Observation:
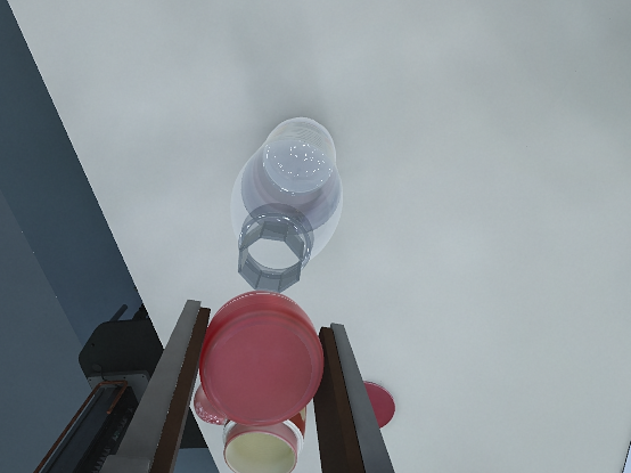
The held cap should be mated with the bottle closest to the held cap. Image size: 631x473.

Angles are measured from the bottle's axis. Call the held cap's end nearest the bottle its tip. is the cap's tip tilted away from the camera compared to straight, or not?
yes
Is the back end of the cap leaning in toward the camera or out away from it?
toward
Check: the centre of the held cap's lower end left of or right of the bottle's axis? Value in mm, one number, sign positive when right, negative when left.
3.4
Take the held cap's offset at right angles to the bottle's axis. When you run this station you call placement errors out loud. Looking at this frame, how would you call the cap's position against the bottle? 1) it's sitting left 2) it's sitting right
2
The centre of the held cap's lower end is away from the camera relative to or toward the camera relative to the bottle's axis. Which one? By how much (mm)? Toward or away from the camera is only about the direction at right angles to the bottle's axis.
away, 2.0 mm
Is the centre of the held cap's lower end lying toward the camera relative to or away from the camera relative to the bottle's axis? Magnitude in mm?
away, 2.0 mm
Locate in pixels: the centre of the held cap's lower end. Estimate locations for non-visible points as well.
[260, 342]
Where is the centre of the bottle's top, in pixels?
[269, 265]
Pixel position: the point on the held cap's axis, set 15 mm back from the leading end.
[262, 366]
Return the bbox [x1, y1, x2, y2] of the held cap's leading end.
[205, 290, 312, 394]
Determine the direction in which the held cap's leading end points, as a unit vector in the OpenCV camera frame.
[-0.14, -0.08, 0.99]
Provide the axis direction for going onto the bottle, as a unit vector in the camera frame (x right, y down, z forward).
[0.07, -0.39, 0.92]
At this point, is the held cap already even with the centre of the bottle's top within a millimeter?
no
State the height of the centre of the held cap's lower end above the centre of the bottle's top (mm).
41.3 mm
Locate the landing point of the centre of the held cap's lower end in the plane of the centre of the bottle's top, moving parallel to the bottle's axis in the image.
[276, 271]
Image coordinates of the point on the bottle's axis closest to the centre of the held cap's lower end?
[250, 334]
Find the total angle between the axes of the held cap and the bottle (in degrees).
22°
